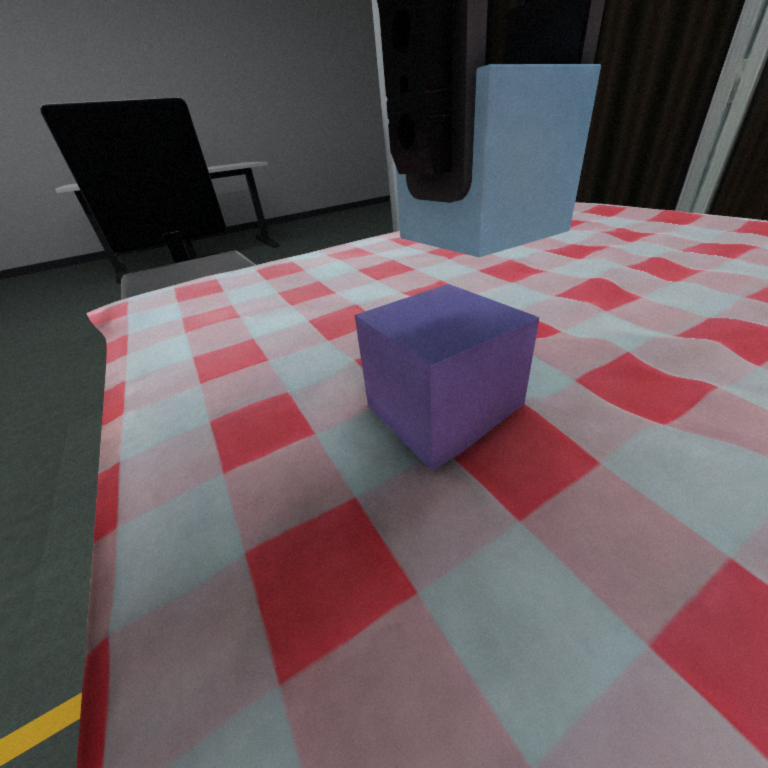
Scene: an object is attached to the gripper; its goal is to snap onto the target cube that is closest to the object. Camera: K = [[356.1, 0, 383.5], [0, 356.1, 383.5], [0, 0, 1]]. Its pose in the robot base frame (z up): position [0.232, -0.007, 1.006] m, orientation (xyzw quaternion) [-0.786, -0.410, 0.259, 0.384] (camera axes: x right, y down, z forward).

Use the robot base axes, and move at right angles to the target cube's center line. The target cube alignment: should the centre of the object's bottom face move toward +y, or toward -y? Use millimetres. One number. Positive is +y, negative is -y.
-0.4
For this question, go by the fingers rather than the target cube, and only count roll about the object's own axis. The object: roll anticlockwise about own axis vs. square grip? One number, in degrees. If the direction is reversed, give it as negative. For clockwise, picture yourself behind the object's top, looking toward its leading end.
-1.3
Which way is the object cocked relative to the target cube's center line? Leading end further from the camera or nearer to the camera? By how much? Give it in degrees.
nearer, 0.9°
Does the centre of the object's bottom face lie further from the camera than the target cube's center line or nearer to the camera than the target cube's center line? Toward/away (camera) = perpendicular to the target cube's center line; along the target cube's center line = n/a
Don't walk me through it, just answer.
nearer
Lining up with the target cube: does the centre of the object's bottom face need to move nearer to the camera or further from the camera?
further
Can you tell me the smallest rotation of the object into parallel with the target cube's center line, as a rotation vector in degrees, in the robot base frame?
[1, 1, 0]
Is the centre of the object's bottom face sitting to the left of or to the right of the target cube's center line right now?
right
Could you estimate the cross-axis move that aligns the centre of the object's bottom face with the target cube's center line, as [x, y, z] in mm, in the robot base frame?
[-17.6, -0.4, 0.0]
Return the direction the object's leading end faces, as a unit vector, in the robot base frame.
[0.01, -0.01, -1.00]
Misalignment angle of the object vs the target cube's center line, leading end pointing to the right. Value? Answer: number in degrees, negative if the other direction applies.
+0.1
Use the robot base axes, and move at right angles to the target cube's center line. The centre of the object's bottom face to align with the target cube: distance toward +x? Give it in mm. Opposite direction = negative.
-17.6
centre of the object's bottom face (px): (480, 235)
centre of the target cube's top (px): (441, 315)
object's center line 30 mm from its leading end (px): (487, 109)
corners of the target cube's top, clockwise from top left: (352, 314), (449, 282), (541, 316), (429, 365)
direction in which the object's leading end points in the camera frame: [0.09, 0.83, 0.56]
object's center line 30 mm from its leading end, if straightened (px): (487, 109)
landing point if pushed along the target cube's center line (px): (474, 330)
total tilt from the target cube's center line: 1.0°
